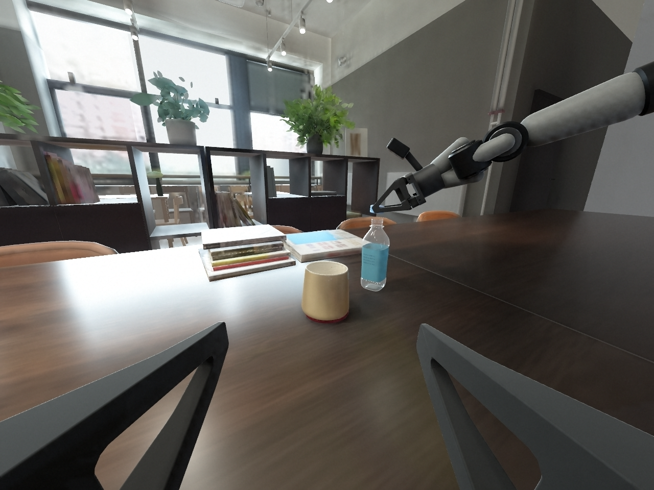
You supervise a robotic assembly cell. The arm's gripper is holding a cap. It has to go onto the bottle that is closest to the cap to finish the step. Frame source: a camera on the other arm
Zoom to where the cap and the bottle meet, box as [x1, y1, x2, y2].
[310, 170, 410, 270]
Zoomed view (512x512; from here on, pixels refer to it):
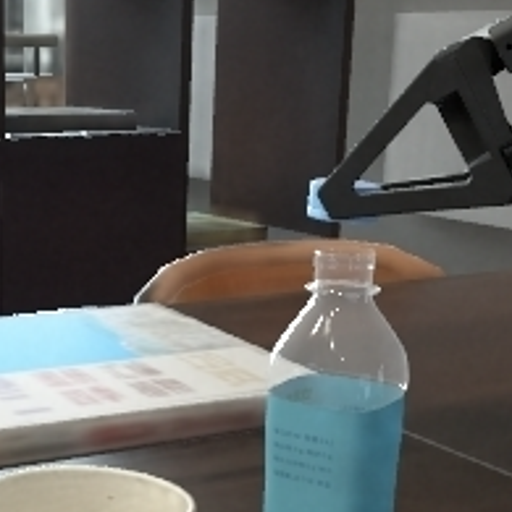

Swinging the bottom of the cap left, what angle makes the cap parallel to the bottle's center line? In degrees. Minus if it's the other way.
-4

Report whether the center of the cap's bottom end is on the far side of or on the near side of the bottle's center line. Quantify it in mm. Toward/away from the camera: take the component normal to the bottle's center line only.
Can't tell exactly from this view: somewhere between 15.0 mm to the near side and 16.0 mm to the far side. A closer look or another angle would help.
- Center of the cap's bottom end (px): [342, 218]
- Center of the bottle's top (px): [345, 251]
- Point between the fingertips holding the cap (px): [325, 202]
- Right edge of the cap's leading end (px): [378, 221]
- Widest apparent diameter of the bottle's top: 63 px
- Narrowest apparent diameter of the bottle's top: 10 px
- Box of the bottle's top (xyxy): [314, 246, 376, 256]
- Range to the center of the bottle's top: 55.3 cm
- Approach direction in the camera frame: [-0.01, 0.96, 0.27]
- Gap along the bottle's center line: 13.8 mm
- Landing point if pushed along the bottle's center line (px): [340, 249]
